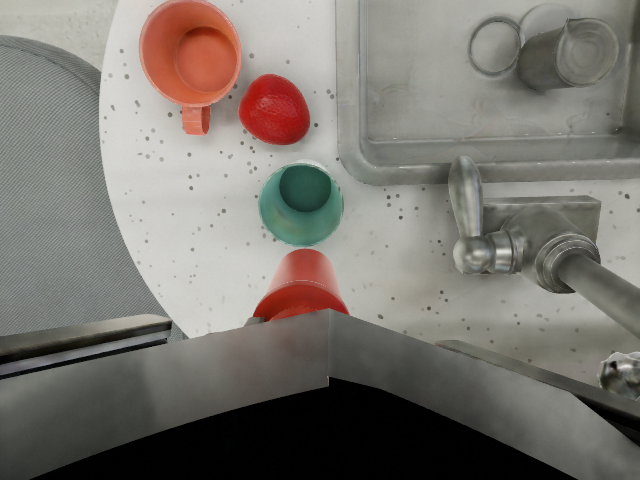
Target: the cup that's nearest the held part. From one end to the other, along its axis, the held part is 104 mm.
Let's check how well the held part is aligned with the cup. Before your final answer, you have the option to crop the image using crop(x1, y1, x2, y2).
crop(150, 110, 450, 410)
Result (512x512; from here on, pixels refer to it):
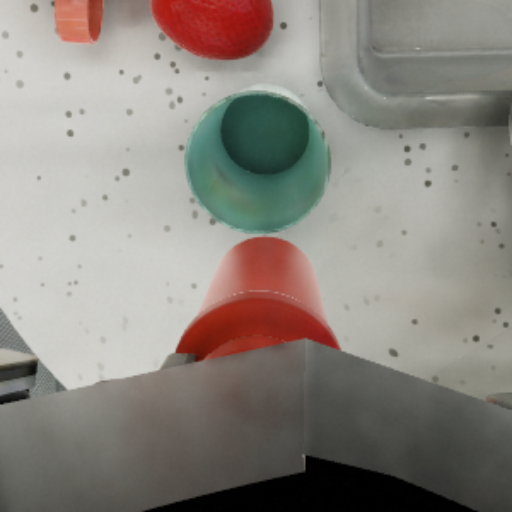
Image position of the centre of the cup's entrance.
(257, 164)
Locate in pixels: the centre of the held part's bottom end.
(265, 285)
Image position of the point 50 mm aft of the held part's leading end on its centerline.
(260, 344)
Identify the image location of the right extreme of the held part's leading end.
(316, 292)
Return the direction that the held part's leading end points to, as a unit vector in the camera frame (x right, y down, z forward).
[-0.01, -0.20, 0.98]
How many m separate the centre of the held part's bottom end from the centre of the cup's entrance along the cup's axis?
Hard to tell when looking along the axis: probably 0.0240 to 0.0510 m. A side view would settle it.
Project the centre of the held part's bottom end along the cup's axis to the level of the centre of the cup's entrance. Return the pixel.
(268, 253)
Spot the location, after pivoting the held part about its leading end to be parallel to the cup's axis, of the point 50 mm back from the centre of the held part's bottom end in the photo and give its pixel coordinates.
(257, 358)
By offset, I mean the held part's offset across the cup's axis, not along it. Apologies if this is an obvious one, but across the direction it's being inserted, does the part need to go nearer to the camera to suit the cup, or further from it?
nearer
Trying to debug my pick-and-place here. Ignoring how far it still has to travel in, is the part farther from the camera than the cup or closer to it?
Farther
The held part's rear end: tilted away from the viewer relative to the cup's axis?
No
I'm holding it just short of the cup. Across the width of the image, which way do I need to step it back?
To the left.
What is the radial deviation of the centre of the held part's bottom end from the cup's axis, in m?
0.0307 m
